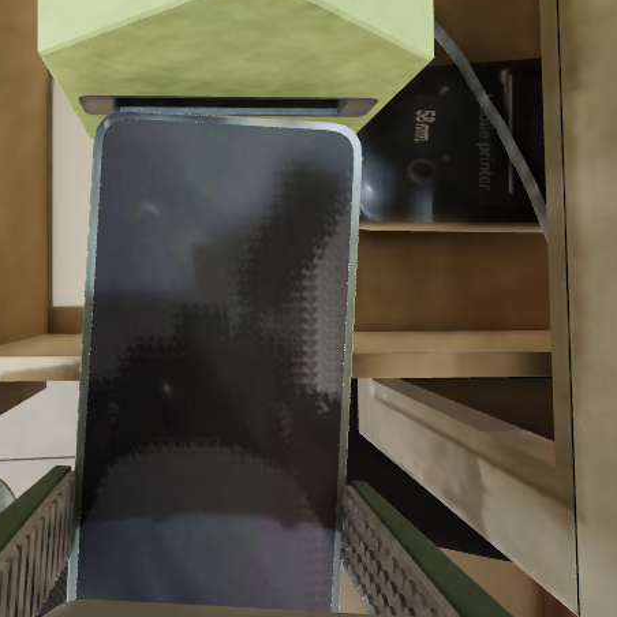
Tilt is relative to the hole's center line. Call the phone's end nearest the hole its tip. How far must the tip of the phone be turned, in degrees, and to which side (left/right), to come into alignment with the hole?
4 degrees, left

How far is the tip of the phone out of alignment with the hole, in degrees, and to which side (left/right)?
4 degrees, right

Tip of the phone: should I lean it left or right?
Left.

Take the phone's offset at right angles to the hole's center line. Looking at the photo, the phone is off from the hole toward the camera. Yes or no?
Yes

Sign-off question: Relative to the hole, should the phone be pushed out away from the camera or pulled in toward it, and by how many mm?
Out away from the camera, 19.9 mm

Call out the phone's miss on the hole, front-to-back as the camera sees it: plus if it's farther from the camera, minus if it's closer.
-19.9 mm
